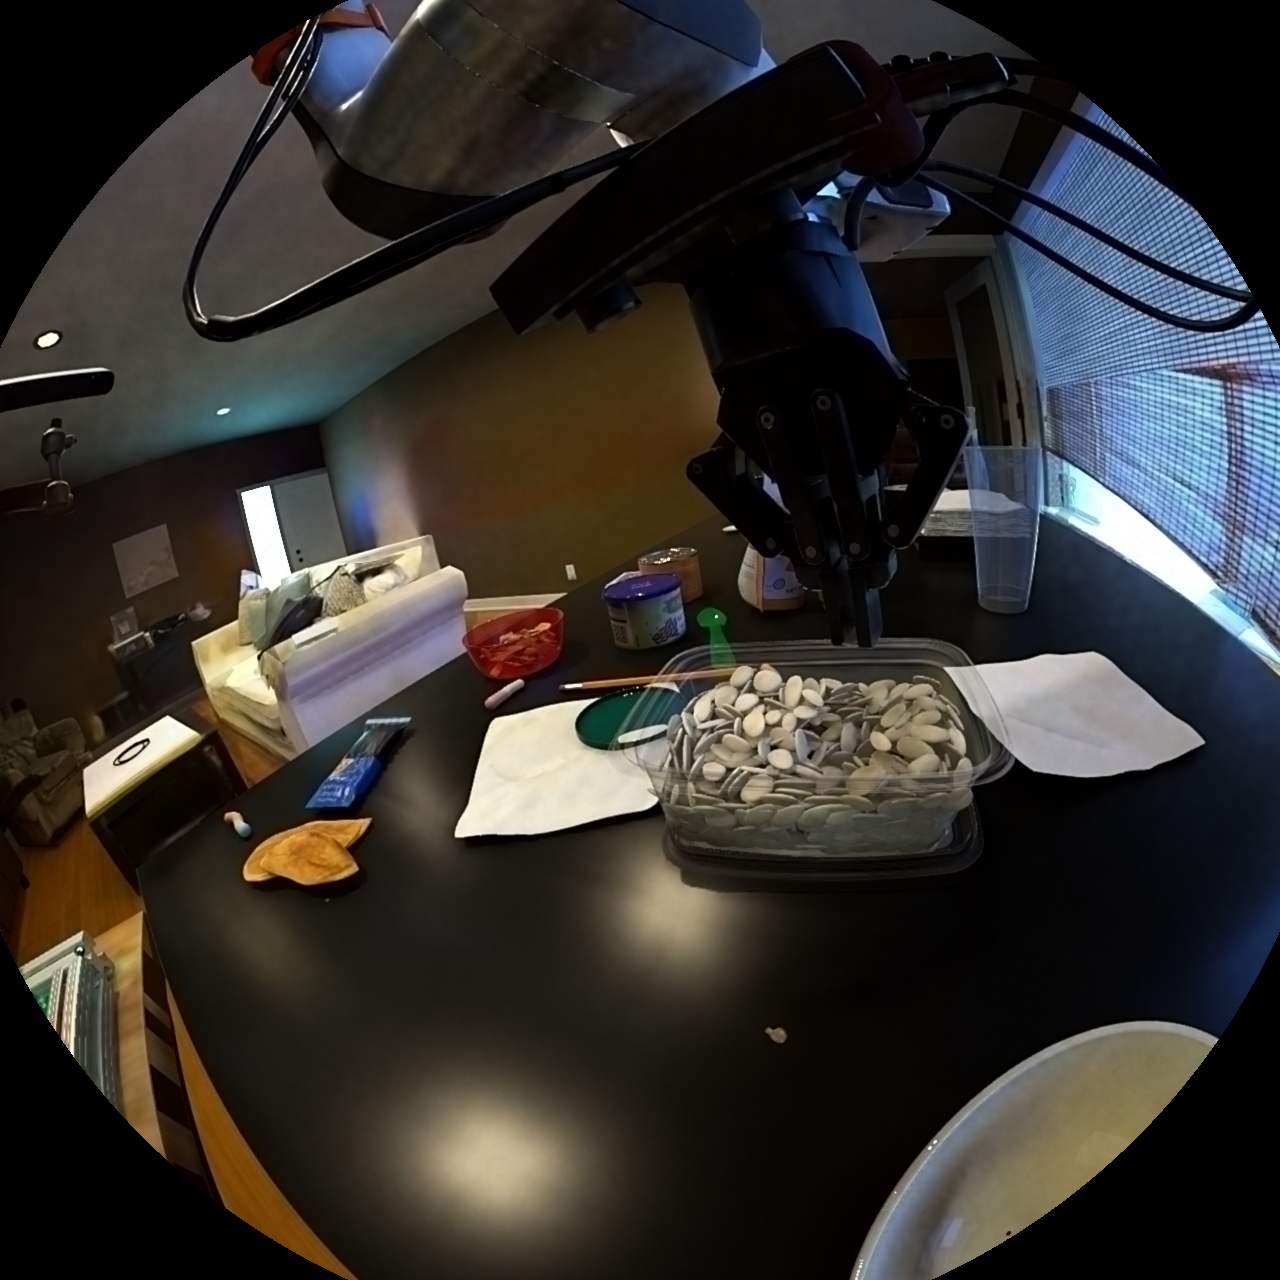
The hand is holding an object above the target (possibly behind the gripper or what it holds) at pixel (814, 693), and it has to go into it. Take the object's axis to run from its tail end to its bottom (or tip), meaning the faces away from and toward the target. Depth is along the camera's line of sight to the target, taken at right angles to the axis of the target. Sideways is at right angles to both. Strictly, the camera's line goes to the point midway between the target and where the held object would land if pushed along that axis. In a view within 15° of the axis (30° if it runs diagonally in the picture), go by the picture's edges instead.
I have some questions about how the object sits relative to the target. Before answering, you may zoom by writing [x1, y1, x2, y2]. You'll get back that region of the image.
[380, 300, 1130, 1050]
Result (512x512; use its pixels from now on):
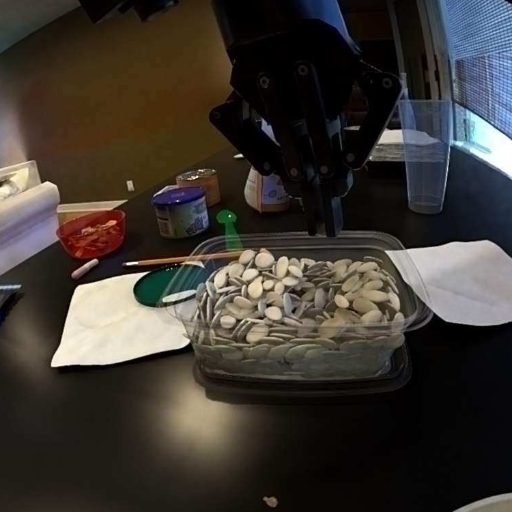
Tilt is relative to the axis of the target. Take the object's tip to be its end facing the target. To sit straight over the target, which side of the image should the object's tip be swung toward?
Left
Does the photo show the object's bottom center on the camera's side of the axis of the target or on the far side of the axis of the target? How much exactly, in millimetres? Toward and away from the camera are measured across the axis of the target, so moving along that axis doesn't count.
5.2 mm to the camera's side
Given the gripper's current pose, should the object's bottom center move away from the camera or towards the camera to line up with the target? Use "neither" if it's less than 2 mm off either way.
Away
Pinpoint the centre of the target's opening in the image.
(296, 268)
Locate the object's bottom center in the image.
(323, 230)
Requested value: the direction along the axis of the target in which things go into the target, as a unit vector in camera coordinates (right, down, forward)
[0.18, 0.92, 0.34]
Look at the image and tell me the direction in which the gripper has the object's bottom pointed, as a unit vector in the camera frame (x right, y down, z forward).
[0.36, 0.90, 0.26]
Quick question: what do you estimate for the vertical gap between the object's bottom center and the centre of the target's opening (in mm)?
31.9
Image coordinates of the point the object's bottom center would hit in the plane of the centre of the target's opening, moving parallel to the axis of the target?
(323, 271)
